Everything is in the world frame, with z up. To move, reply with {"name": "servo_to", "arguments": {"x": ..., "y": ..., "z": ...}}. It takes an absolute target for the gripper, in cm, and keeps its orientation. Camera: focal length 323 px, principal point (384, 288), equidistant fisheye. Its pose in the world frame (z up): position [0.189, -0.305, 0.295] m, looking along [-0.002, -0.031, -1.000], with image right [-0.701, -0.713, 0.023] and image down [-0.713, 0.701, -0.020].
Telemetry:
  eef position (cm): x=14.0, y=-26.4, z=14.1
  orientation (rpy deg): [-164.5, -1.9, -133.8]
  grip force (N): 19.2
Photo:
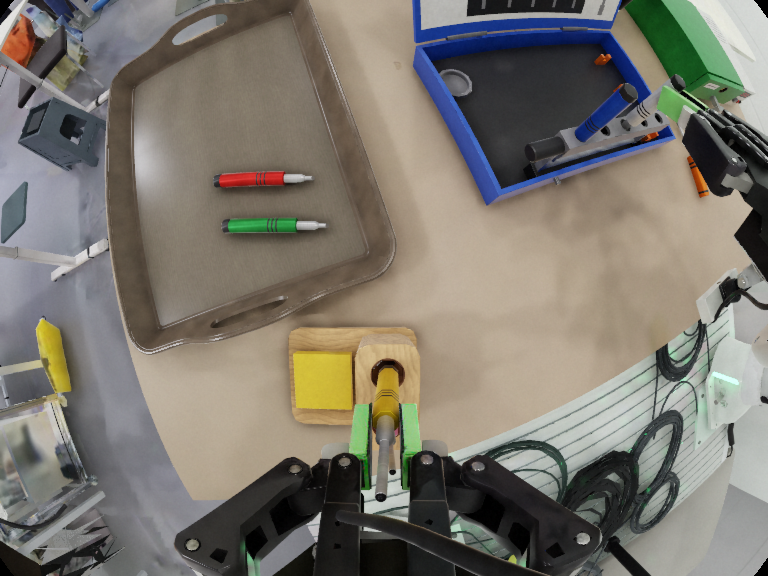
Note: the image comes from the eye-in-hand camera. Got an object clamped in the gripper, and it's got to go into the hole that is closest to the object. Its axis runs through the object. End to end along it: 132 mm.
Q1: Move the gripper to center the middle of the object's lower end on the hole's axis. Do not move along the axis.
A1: {"name": "servo_to", "arguments": {"x": 13.9, "y": -26.2, "z": 14.1}}
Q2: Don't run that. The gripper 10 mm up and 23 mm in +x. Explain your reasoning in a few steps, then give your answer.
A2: Now at x=14.0, y=-26.4, z=14.1
Move by x=2.3, y=0.0, z=1.0
x: 14.0 + 2.3 = 16.3
y: -26.4 + 0.0 = -26.4
z: 14.1 + 1.0 = 15.1
Final answer: {"name": "servo_to", "arguments": {"x": 16.3, "y": -26.4, "z": 15.1}}
